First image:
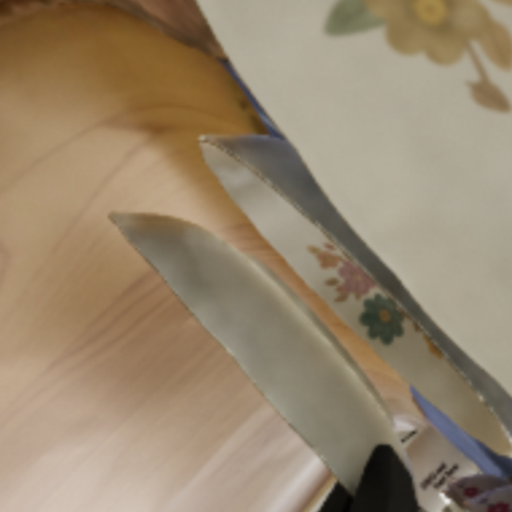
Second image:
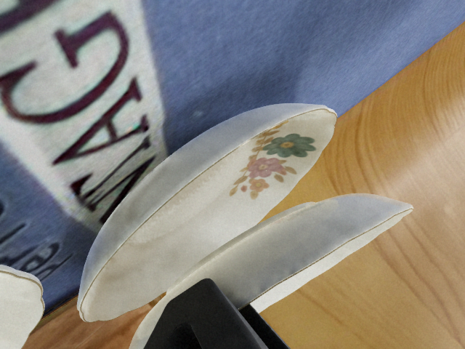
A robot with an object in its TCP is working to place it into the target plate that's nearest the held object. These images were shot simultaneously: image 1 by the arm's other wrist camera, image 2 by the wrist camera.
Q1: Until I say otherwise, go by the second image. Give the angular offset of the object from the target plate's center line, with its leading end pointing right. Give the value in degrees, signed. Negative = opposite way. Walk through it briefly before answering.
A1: Leading end at [243, 250]
20 mm back along its center line: [272, 299]
If it were straight, that would be at [279, 295]
The difference has a component of 7.9 px left
At about 2.88 px/mm, that's 7.9 / 2.88 = 2.7 mm
Its back end leans asin(2.7 / 20) = 8° that way, so its leading end points right
So: 8

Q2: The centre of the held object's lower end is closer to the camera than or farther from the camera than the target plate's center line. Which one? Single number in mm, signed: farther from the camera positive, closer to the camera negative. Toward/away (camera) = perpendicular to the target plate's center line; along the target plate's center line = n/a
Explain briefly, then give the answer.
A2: The second image: leading end at [243, 250], target plate at [218, 220]
The first image: leading end at [317, 343], target plate at [354, 308]
Let g be the gap along the axis, d the offset away from the second image's camera, and s the offset to the right in the second image
s ≈ 0.2 mm
In the second image it looks 13.8 mm out along the axis: 0.97 g + 0.22 d = 13.8
In the first image it looks -0.4 mm across the axis (right is positive): -0.83 d + 0.56 s = -0.4
Solving: g = 14.1 mm, d = 0.6 mm
So: 0.6

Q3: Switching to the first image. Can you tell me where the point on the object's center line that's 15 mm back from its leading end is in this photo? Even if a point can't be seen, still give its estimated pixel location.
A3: [275, 379]

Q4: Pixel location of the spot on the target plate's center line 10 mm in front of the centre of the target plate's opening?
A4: [329, 334]

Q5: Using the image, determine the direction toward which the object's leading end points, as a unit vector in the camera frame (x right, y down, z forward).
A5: [0.75, -0.65, 0.14]

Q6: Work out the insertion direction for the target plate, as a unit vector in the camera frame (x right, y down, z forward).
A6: [0.70, -0.71, 0.02]

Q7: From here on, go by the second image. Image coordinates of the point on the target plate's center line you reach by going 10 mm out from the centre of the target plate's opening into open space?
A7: [235, 241]

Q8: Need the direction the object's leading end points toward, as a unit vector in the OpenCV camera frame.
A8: [-0.51, -0.81, 0.29]

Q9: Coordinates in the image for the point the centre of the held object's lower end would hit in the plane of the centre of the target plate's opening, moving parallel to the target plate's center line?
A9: [219, 220]

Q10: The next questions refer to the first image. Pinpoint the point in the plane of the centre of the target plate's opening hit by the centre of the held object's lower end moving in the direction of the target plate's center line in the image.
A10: [353, 307]
